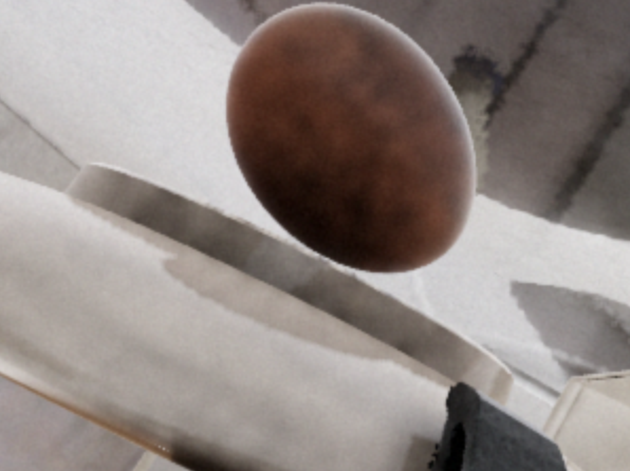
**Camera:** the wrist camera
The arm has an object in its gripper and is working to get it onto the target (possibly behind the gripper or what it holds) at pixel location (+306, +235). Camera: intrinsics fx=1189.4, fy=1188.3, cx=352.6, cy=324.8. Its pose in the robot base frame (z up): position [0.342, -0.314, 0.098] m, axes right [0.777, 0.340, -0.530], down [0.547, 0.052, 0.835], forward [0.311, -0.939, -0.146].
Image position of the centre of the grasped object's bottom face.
x=304, y=274
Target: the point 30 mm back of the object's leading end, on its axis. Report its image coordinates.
x=231, y=419
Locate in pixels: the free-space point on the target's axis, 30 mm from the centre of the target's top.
x=220, y=368
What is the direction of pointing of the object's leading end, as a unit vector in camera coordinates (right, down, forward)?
[0.45, -0.89, 0.07]
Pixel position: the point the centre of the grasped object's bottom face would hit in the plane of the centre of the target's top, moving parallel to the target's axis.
x=325, y=242
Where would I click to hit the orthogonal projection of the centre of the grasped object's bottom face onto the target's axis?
x=286, y=267
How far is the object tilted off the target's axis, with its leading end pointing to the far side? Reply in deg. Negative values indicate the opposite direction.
-4
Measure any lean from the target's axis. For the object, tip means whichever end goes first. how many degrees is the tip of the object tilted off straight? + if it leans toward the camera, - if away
+4°
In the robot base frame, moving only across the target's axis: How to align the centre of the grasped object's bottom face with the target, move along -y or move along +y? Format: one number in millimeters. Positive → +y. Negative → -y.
-5.3
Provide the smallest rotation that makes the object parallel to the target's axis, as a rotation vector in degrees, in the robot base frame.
[-2, -7, 0]
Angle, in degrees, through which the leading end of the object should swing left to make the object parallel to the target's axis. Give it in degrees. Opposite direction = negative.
-6
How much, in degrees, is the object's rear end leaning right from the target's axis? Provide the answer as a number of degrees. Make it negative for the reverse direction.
6
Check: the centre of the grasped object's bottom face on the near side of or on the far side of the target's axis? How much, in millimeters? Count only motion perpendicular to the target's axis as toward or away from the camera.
Near side, 4.5 mm
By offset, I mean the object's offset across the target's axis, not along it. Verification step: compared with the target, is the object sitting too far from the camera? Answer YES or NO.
NO
